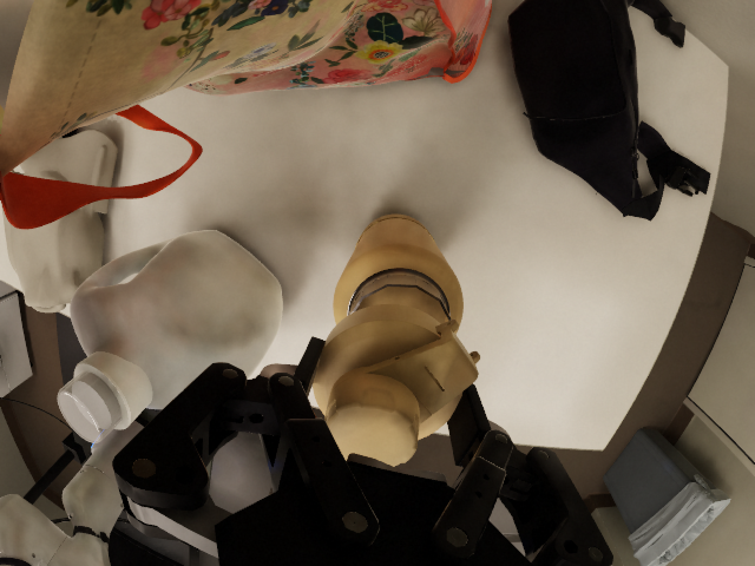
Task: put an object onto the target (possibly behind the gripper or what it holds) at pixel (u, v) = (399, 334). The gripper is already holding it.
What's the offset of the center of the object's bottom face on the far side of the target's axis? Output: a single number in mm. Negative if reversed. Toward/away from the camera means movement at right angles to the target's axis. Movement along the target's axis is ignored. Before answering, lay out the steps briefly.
Leading end at (389, 368), target at (399, 334)
Gap along the axis ≈ 32.4 mm
Pushed straight on, it lands at (389, 339)
Its miss has a component of 4.5 px away from the camera
Scale that way ≈ 1.53 px/mm
Offset = 4.5 / 1.53 = 2.9 mm
Answer: 2.9
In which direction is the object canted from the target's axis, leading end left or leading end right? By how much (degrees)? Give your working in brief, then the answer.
Leading end at (389, 368)
30 mm back along its center line: (386, 402)
If it were straight, that would be at (388, 403)
The difference has a component of 1.7 px left
At about 2.34 px/mm, that's 1.7 / 2.34 = 0.7 mm
Its tail end leans asin(0.7 / 30) = 1° that way, so its leading end points right
Answer: Right, 1°
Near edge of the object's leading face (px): (387, 302)
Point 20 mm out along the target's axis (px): (400, 351)
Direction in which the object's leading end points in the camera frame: [0.06, -0.28, 0.96]
